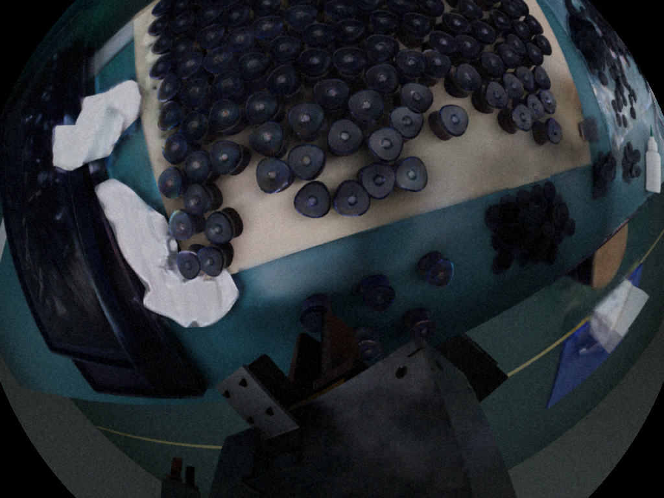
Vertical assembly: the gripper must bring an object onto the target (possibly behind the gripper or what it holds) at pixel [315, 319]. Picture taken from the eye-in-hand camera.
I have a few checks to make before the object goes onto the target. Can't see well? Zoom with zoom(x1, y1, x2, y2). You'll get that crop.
zoom(260, 270, 360, 370)
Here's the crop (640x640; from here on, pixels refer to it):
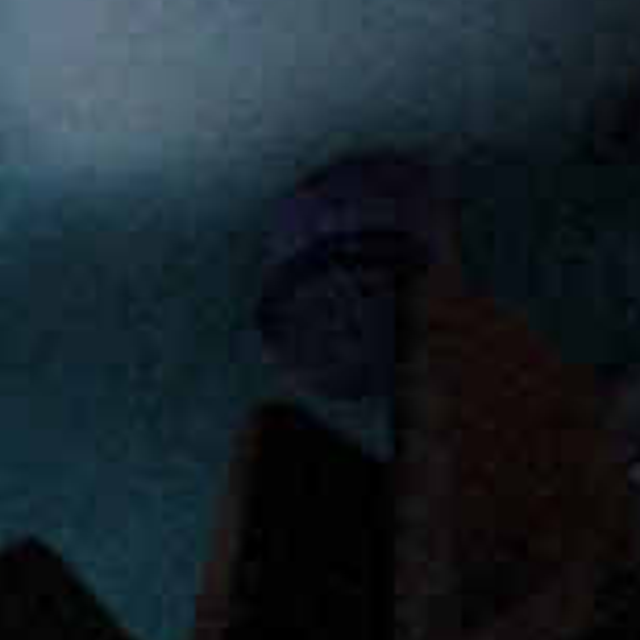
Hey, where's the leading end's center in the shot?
(357, 337)
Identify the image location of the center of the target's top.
(358, 318)
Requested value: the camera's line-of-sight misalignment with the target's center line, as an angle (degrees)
33
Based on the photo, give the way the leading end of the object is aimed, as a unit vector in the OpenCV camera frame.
[0.01, -0.38, 0.92]
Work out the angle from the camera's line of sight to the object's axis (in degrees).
40
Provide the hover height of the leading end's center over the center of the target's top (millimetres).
4.7
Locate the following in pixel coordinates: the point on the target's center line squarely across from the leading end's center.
(356, 340)
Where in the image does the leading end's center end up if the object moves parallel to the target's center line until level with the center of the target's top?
(359, 315)
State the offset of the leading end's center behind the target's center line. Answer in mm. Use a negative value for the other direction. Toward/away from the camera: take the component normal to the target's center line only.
-0.4
